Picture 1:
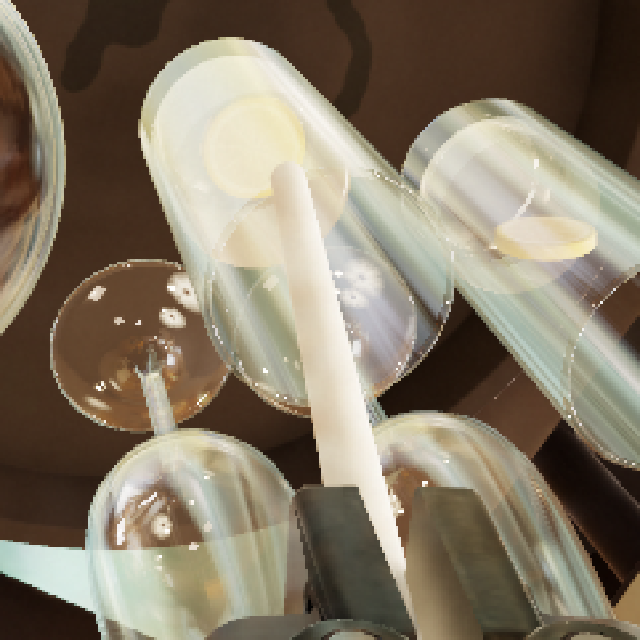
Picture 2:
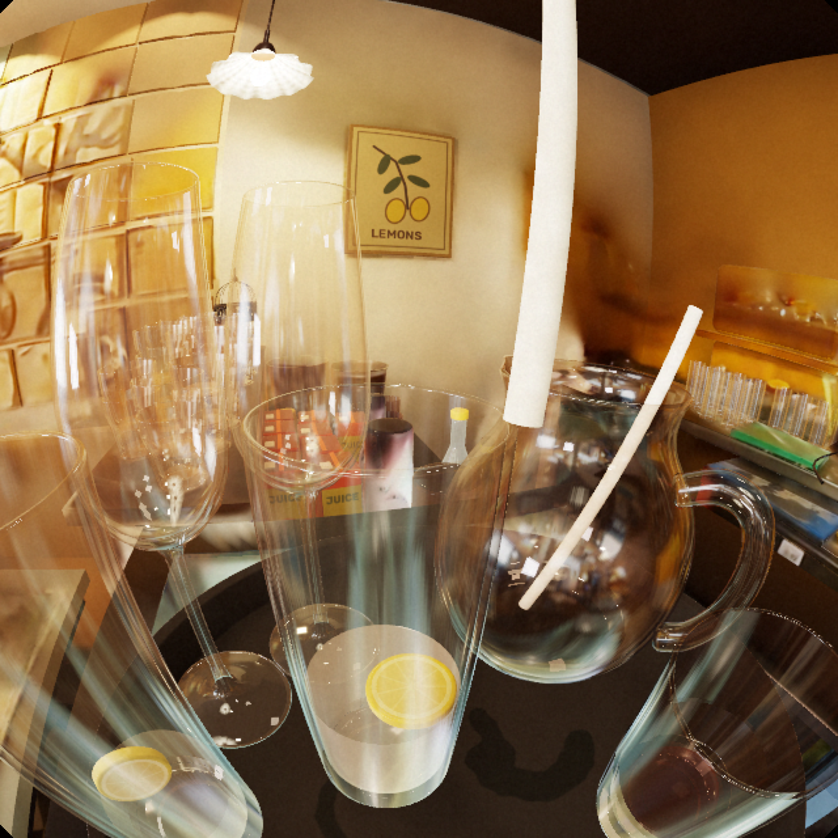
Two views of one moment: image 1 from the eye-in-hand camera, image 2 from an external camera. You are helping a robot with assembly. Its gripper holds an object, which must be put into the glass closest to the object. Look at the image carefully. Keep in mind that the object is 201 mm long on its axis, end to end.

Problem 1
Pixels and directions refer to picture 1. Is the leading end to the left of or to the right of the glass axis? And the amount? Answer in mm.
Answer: left, 12.1 mm

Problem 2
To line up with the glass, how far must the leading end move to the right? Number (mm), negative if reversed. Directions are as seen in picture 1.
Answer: 12.1

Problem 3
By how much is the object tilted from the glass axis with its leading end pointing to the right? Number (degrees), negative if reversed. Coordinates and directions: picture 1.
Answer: 8

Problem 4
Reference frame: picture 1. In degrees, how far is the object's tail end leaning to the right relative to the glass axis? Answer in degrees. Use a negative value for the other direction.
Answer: -8

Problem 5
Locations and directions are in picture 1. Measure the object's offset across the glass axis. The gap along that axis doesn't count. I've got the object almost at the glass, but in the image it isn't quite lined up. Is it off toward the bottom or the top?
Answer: top

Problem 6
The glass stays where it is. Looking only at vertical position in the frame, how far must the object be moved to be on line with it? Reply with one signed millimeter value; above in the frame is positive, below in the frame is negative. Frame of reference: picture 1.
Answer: -28.3 mm
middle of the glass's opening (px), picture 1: (329, 291)
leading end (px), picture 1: (287, 178)
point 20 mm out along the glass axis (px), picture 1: (350, 322)
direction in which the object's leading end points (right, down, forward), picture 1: [0.05, -0.44, 0.90]
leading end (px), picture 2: (522, 422)
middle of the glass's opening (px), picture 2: (379, 415)
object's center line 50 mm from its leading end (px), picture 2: (554, 176)
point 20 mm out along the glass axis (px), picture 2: (379, 323)
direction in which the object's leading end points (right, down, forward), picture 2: [-0.13, 0.97, 0.22]
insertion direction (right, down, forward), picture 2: [-0.03, 0.95, 0.32]
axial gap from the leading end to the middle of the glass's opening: 2.9 mm
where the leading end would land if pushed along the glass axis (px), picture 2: (521, 436)
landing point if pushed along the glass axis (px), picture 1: (284, 175)
